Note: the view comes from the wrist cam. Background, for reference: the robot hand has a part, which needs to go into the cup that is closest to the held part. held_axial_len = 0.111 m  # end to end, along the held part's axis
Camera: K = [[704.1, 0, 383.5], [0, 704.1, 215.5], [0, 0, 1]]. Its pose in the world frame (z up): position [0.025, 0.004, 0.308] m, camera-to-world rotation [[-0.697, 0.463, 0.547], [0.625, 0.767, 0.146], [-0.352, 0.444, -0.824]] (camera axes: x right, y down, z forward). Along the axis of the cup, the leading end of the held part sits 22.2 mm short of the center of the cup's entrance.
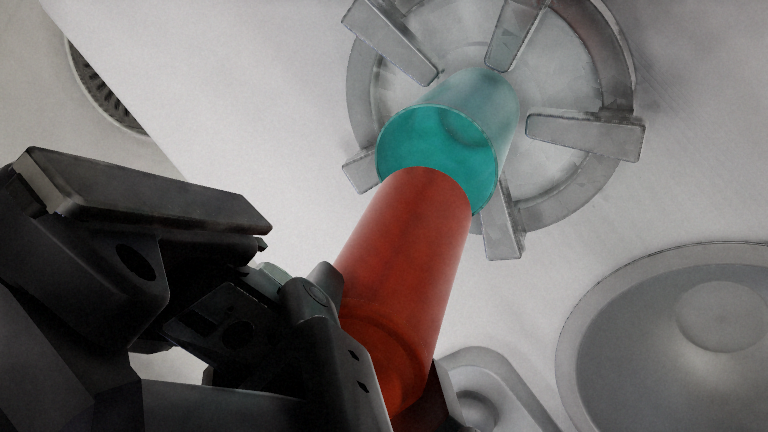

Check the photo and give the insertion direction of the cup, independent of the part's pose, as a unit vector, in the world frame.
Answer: [0.00, 0.00, -1.00]
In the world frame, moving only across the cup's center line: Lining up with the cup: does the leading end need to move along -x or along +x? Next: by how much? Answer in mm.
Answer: -x, 3 mm
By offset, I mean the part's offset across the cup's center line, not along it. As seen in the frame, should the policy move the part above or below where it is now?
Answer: Above
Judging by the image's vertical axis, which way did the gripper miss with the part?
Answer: Down
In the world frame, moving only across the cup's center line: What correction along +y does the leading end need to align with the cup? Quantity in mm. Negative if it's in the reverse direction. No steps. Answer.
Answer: -7
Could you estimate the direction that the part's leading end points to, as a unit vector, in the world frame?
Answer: [0.10, -0.07, -0.99]
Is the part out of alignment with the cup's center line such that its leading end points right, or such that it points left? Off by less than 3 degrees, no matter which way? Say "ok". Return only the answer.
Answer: left
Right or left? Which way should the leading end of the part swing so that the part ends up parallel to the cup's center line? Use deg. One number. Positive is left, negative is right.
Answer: -7
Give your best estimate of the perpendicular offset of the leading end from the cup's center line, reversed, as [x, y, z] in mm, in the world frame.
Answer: [-3.1, -7.5, 0.0]
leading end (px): [422, 212]
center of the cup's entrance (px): [434, 166]
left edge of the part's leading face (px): [373, 206]
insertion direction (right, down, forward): [0.35, -0.44, 0.82]
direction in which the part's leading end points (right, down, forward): [0.24, -0.45, 0.86]
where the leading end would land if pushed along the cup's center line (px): [440, 186]
